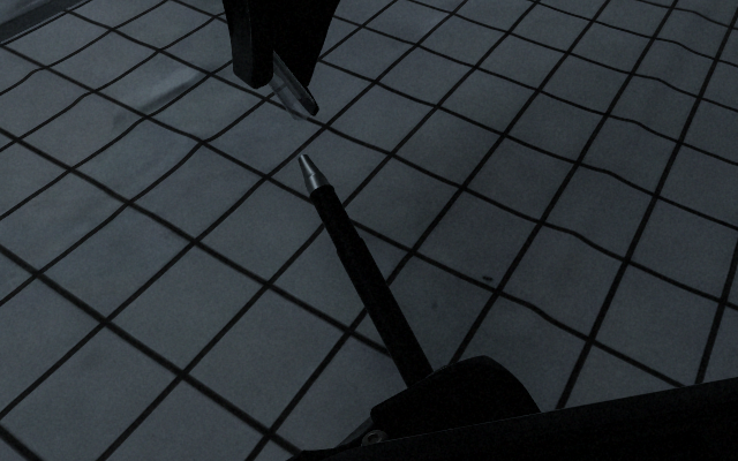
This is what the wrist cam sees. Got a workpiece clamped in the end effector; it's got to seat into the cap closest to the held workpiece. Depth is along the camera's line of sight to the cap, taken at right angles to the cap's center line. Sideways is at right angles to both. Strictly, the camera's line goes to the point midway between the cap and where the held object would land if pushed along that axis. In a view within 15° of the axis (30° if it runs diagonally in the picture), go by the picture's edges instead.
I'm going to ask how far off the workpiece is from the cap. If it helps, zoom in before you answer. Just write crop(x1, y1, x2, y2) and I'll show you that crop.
crop(200, 70, 370, 240)
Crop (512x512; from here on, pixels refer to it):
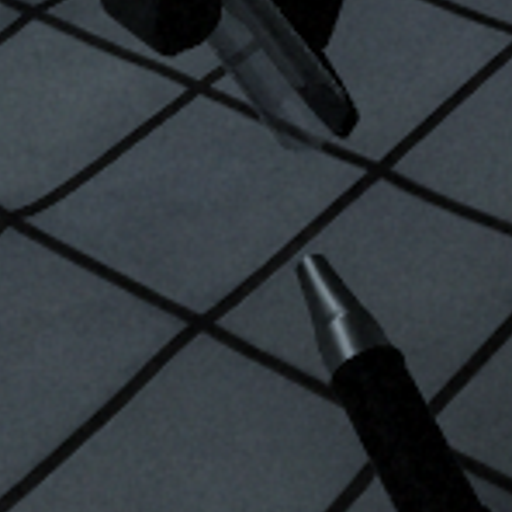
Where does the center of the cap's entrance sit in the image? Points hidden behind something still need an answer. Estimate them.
(310, 117)
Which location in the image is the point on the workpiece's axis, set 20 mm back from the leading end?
(383, 403)
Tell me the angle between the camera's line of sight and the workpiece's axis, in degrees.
57
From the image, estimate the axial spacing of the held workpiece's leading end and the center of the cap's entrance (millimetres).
20
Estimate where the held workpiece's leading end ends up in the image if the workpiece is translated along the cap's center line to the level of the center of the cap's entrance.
(238, 160)
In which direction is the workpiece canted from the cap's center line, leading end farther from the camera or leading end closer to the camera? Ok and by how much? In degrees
12° closer
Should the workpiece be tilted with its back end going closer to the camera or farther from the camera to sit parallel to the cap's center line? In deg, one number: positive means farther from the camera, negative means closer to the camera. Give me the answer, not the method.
-12
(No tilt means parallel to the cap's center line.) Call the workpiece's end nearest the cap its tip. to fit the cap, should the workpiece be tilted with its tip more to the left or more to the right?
left
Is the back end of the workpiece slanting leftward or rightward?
It slants leftward.
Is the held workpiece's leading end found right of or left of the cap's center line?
Left
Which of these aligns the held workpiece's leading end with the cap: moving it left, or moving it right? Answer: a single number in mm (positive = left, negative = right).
-10
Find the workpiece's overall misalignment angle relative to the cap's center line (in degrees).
13
